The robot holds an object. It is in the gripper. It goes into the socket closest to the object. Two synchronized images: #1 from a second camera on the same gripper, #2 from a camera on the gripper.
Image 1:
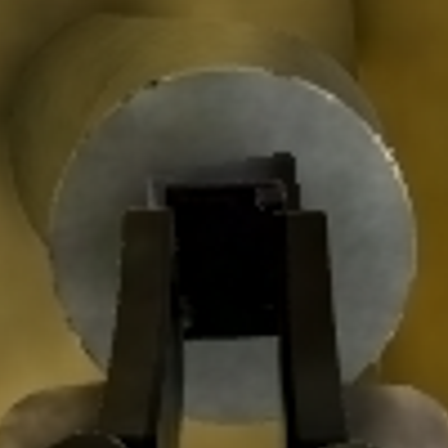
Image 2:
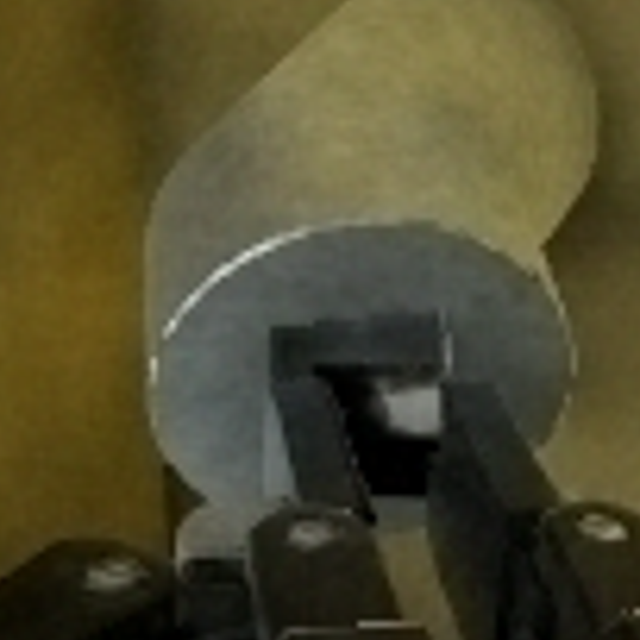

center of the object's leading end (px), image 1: (223, 249)
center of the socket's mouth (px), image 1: (230, 248)
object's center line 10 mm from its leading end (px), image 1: (223, 284)
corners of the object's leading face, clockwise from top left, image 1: (161, 181), (283, 179), (284, 316), (164, 318)
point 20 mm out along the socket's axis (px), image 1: (228, 310)
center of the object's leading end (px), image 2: (374, 429)
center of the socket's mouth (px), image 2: (364, 397)
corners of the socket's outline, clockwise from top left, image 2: (266, 327), (453, 308), (451, 460), (282, 478)
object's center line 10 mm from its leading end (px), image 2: (384, 482)
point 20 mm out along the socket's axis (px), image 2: (385, 514)
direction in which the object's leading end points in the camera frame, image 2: [0.05, -0.67, 0.74]
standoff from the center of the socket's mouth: 4.1 mm
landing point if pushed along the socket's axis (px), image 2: (370, 406)
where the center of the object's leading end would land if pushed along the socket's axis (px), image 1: (224, 238)

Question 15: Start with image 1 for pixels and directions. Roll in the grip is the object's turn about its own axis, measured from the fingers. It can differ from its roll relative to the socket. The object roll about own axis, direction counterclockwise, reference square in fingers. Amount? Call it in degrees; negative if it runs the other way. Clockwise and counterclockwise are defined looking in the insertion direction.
-1

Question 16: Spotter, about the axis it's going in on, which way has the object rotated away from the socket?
Clockwise

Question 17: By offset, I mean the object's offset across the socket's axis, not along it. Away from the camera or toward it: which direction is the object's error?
Toward the camera.

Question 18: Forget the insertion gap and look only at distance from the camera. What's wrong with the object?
Too close to the camera.

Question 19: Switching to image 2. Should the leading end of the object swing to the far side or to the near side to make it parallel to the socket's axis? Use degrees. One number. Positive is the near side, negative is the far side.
4
